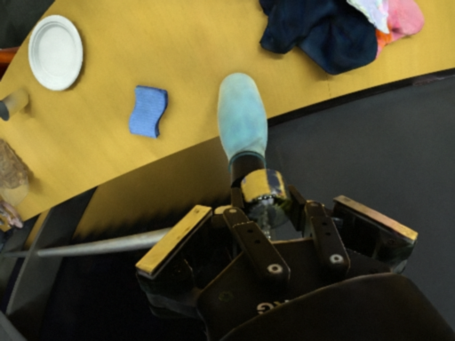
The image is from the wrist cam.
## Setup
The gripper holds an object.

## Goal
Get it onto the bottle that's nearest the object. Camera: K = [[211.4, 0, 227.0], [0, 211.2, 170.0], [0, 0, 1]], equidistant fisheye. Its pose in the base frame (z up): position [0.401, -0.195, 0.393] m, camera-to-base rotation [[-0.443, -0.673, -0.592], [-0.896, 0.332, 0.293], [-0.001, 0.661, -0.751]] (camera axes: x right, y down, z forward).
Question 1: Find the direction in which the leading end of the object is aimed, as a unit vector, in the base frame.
[-0.07, 0.04, -1.00]
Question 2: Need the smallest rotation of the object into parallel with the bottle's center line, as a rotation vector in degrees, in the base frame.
[-2, -4, 0]
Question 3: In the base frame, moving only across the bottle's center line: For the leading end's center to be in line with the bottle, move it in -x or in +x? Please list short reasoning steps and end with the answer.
Move right ≈ -11.6 mm, along [-0.27, -0.96, 0.00]
Move away from the camera ≈ 9.7 mm, along [-0.96, 0.27, 0.00]
x: -11.6 × -0.27 + 9.7 × -0.96 = -6.2 mm
Answer: -x
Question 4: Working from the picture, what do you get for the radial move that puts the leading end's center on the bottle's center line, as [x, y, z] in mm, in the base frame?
[-6.2, 13.8, 0.0]
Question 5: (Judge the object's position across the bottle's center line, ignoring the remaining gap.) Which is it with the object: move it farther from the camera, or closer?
Move it farther from the camera, 9.7 mm.
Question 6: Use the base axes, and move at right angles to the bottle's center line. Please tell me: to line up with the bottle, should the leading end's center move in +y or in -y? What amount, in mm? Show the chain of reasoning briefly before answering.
Move right ≈ -11.6 mm, along [-0.27, -0.96, 0.00]
Move away from the camera ≈ 9.7 mm, along [-0.96, 0.27, 0.00]
y: -11.6 × -0.96 + 9.7 × 0.27 = 13.8 mm
Answer: 13.8 mm +y
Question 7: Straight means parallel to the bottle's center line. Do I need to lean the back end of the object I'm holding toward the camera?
No.
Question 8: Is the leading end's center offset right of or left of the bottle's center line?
right
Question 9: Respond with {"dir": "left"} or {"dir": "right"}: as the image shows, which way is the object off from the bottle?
{"dir": "right"}
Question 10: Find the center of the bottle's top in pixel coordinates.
[249, 188]
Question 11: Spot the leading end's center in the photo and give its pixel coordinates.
[263, 187]
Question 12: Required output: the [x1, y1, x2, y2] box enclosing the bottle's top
[230, 175, 268, 201]
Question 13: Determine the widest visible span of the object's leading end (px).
47
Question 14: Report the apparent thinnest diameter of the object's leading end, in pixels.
35
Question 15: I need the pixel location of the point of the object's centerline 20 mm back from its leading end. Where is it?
[266, 205]
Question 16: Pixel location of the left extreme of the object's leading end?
[239, 191]
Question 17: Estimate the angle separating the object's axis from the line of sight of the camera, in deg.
43
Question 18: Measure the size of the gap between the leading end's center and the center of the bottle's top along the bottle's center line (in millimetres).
10.0
